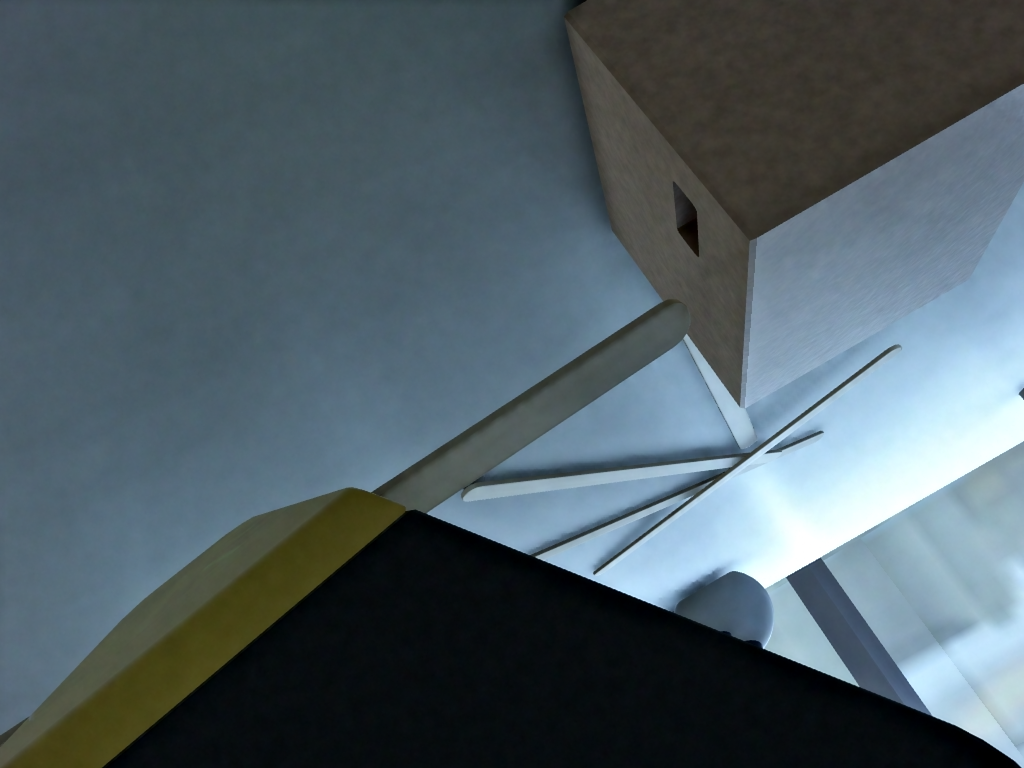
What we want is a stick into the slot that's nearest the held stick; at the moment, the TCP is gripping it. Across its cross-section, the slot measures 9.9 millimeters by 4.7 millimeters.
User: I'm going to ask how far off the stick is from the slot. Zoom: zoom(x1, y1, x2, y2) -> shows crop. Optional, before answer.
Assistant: zoom(460, 140, 830, 510)
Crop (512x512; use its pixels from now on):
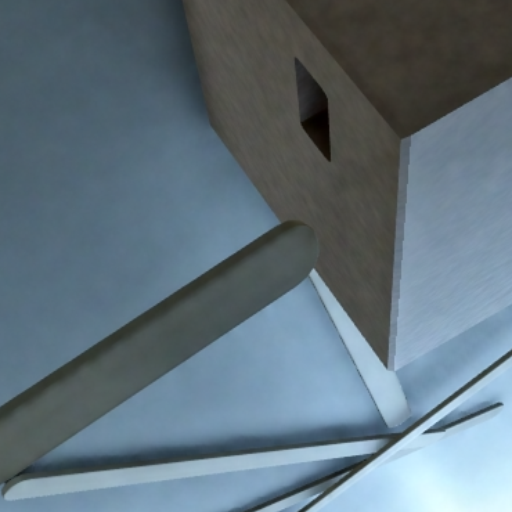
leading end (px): (315, 237)
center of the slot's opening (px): (313, 111)
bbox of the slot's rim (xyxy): [293, 53, 331, 165]
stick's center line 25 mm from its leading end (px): (74, 397)
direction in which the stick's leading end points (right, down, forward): [0.82, -0.54, 0.18]
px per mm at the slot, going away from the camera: 3.6
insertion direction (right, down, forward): [0.87, -0.50, -0.02]
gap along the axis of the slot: 3 mm
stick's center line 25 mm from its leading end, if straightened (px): (62, 384)
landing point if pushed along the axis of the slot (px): (347, 218)
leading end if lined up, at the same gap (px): (277, 132)
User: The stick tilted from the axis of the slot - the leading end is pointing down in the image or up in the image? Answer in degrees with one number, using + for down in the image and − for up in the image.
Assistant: -3
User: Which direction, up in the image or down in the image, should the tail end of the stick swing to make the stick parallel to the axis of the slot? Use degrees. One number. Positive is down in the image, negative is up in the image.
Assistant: -3
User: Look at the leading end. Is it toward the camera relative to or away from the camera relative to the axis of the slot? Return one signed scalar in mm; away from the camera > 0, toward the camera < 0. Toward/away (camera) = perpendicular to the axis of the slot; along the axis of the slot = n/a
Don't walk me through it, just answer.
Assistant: +7
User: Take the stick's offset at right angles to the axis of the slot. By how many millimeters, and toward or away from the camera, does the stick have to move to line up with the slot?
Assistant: 7 mm toward the camera.
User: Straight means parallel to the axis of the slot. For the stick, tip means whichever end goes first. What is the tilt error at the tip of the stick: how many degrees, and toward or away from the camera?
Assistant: 11° away from the camera
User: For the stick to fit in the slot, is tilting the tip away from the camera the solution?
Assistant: No
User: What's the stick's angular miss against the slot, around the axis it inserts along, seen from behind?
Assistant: 21 degrees counterclockwise
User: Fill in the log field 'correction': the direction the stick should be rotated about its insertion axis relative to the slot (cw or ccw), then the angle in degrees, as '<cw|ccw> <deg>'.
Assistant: cw 21
